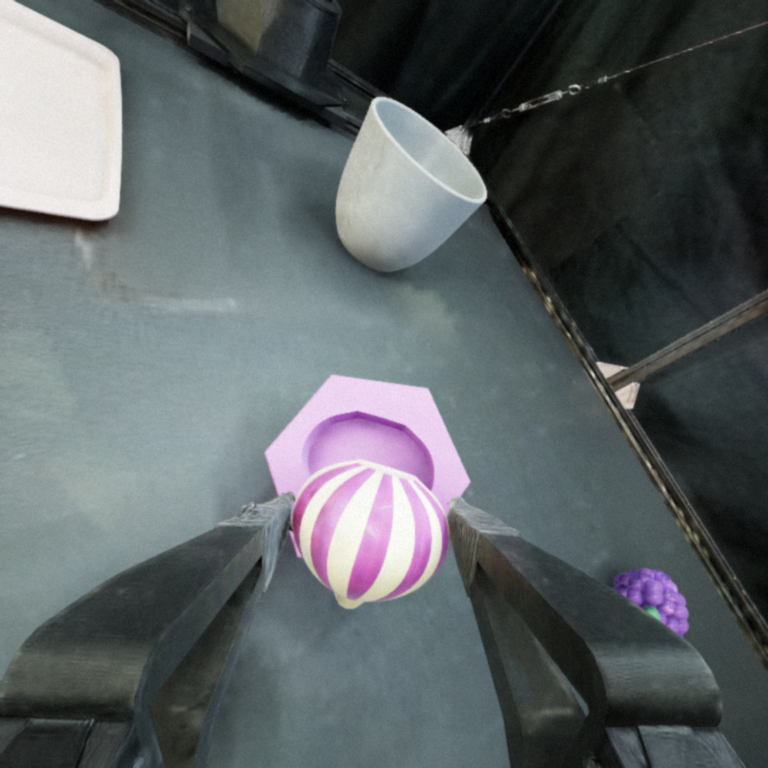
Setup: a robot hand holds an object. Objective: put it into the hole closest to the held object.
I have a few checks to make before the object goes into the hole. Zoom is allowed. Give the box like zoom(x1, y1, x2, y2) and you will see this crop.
zoom(110, 280, 510, 680)
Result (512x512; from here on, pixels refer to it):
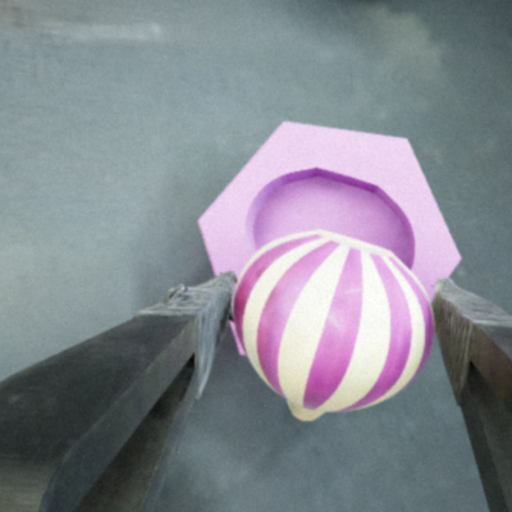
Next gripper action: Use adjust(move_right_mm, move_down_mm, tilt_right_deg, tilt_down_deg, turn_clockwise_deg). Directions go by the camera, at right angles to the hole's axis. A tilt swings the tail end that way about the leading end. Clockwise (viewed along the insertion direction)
adjust(-1.8, -22.4, -2, -11, 0)
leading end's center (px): (332, 312)
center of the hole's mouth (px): (328, 239)
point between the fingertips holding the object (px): (335, 287)
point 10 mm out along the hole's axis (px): (328, 237)
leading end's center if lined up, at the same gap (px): (327, 233)
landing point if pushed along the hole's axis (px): (333, 305)
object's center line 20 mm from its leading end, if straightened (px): (331, 319)
